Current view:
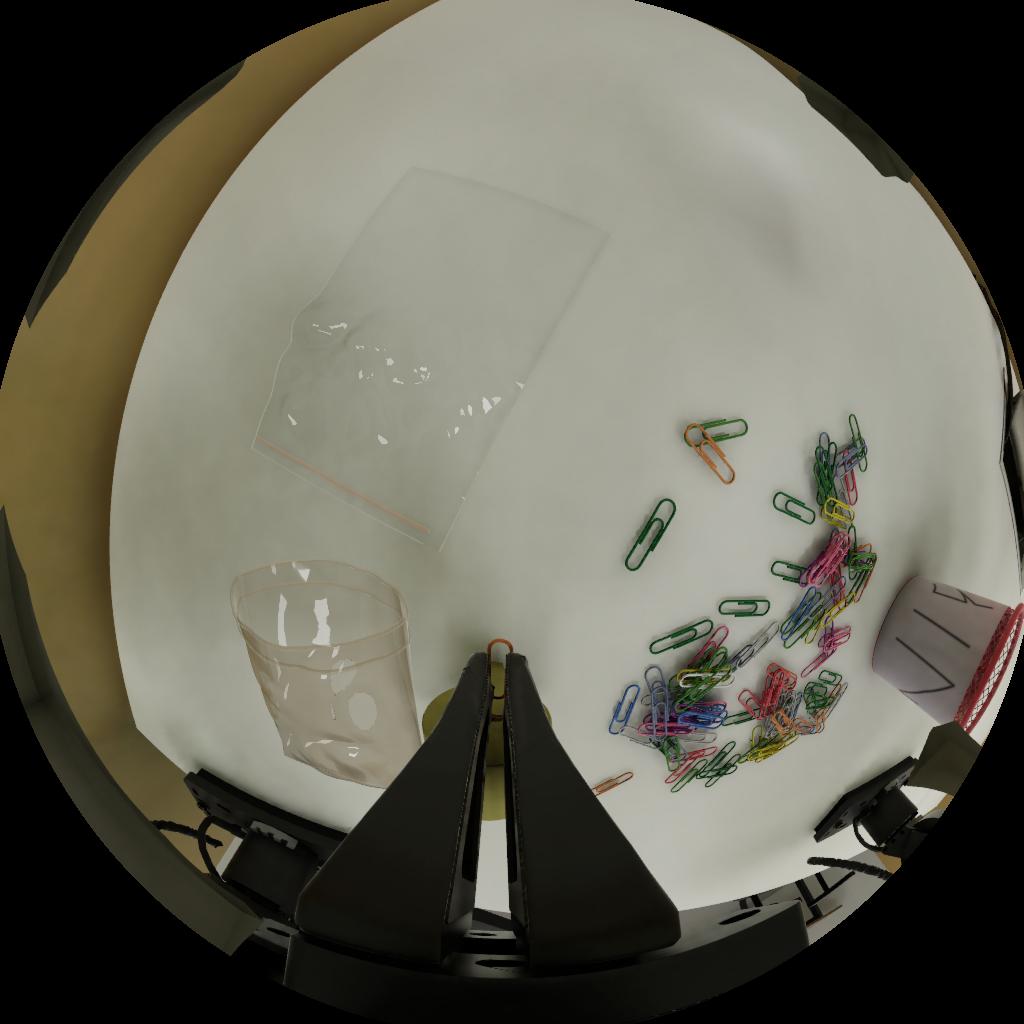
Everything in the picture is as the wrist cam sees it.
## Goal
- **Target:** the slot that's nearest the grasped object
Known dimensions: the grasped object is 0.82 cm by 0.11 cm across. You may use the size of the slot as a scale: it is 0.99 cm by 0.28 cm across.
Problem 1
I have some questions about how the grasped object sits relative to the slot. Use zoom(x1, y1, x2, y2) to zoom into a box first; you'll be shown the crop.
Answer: zoom(440, 630, 580, 770)
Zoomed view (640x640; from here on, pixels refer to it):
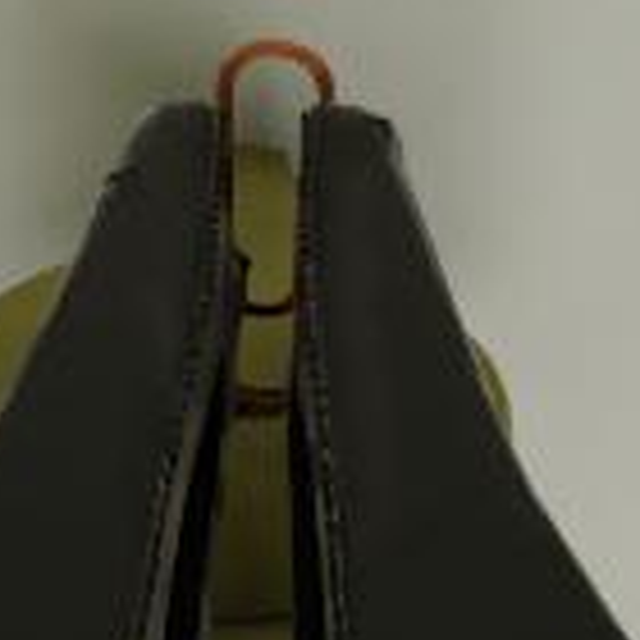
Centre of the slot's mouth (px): (214, 404)
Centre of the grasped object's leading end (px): (260, 398)
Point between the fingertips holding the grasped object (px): (264, 167)
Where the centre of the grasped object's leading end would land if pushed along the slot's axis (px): (259, 451)
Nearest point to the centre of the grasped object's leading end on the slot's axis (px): (214, 351)
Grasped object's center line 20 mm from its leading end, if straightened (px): (263, 164)

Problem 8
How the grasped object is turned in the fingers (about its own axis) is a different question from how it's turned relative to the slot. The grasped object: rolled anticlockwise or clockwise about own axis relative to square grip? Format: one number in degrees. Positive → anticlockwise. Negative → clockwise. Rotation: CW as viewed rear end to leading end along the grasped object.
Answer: -3

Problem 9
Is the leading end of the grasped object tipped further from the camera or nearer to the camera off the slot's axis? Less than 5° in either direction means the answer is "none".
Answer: Further

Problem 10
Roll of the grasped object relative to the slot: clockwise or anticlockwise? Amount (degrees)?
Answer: 2° clockwise

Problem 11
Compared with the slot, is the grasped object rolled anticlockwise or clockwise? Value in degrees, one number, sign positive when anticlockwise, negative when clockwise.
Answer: -2

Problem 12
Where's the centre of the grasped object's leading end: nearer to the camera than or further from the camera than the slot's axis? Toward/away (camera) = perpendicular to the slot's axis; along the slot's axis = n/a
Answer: Nearer

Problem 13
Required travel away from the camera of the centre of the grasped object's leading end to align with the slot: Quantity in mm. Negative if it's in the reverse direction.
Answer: 5.0
